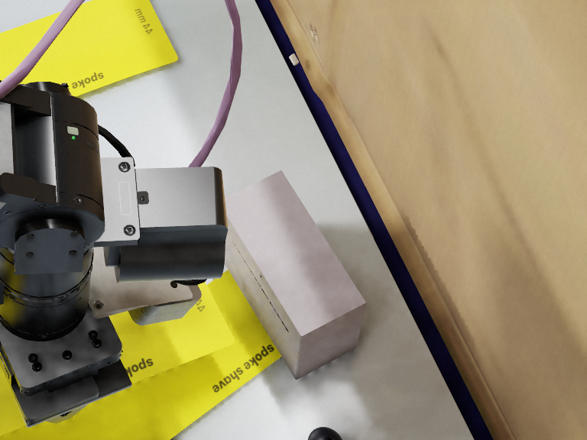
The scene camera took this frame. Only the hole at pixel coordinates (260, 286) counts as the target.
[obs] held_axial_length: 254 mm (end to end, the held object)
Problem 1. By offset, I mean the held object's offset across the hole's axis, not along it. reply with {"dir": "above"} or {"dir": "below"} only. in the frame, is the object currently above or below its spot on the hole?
{"dir": "above"}
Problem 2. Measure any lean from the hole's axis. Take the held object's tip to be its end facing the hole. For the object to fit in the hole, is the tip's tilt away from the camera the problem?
Yes
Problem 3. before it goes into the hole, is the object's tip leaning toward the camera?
no
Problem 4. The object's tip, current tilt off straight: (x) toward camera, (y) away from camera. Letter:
y
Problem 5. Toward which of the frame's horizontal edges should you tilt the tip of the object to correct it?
Toward the top edge
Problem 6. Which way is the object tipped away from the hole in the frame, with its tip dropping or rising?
dropping
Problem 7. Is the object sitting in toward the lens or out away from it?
out
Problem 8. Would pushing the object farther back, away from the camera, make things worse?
Yes
